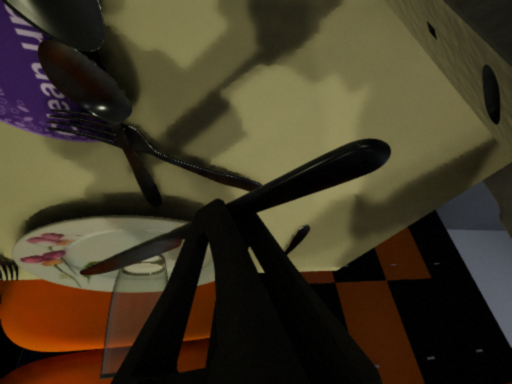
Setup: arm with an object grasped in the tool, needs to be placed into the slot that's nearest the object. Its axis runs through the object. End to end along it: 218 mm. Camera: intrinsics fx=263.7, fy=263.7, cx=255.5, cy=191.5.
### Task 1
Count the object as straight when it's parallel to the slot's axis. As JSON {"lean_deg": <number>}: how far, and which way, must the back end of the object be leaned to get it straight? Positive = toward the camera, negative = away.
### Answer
{"lean_deg": 2}

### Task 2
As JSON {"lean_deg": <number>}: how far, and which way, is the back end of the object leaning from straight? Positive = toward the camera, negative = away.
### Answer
{"lean_deg": -2}

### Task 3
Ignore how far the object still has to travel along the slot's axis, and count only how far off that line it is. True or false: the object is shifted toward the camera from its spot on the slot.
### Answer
False

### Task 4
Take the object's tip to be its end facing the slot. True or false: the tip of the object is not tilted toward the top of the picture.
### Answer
True
